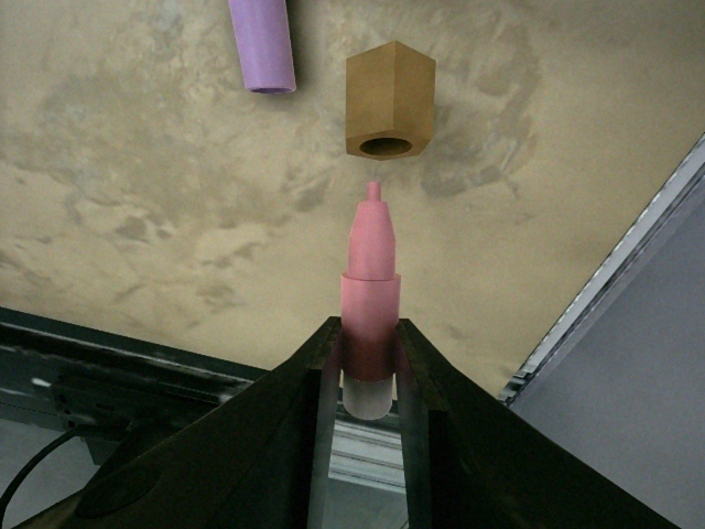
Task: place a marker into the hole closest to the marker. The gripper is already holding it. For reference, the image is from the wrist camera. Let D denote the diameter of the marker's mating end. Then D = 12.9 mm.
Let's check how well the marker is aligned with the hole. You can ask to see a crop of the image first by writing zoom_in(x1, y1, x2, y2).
zoom_in(250, 100, 490, 340)
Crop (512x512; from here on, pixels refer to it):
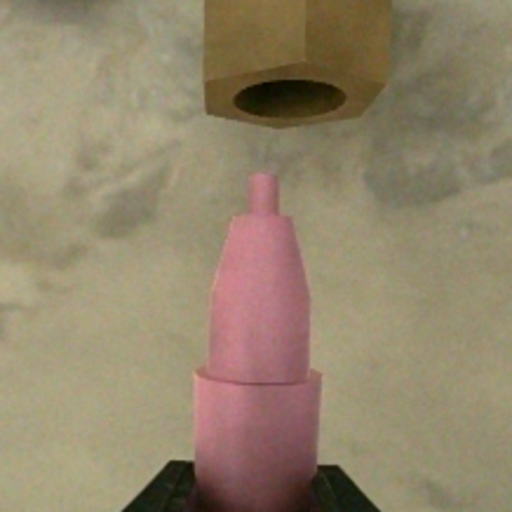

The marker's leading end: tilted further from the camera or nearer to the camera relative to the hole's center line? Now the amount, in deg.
nearer, 3°

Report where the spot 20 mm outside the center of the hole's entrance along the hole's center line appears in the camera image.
[285, 233]

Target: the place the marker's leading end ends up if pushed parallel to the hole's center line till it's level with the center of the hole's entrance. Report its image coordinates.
[266, 94]

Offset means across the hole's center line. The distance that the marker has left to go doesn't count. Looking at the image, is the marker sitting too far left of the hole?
Yes

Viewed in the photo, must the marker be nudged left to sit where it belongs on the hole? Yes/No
No

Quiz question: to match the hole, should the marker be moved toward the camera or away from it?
Away from it

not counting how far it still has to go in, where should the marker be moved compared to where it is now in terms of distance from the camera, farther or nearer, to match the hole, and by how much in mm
farther, 3 mm

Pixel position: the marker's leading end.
[264, 169]

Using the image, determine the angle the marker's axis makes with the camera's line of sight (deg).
81°

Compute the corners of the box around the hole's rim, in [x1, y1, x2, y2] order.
[232, 79, 346, 118]

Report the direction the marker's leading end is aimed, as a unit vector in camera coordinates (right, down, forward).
[0.02, -0.99, -0.15]

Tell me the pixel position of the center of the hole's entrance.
[289, 101]

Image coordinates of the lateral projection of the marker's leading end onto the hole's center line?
[287, 173]

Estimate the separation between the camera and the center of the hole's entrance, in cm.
9.5 cm

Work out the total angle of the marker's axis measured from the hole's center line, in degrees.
3°
